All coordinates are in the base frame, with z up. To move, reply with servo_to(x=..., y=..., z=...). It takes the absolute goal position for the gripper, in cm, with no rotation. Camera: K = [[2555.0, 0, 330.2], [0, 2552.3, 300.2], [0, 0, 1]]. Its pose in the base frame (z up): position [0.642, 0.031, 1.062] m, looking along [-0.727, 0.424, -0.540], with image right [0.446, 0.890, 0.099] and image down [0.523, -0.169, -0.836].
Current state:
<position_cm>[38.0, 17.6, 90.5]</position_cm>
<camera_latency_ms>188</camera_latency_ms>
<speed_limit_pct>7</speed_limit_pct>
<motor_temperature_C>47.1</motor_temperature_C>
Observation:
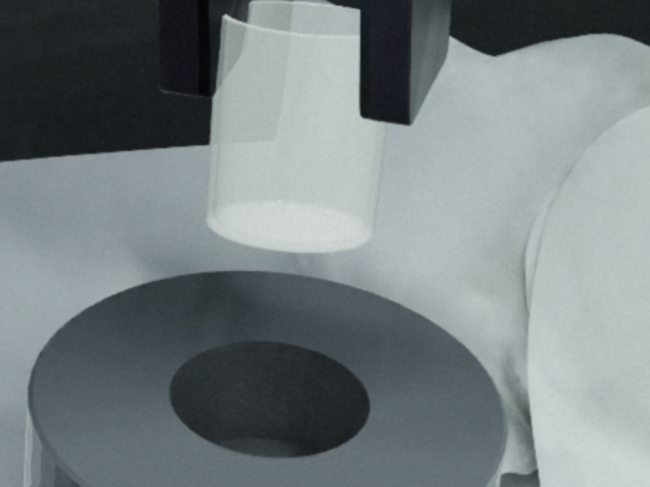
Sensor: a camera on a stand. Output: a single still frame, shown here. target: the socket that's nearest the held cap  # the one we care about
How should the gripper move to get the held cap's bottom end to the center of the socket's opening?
servo_to(x=38.0, y=17.6, z=87.8)

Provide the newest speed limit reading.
7%
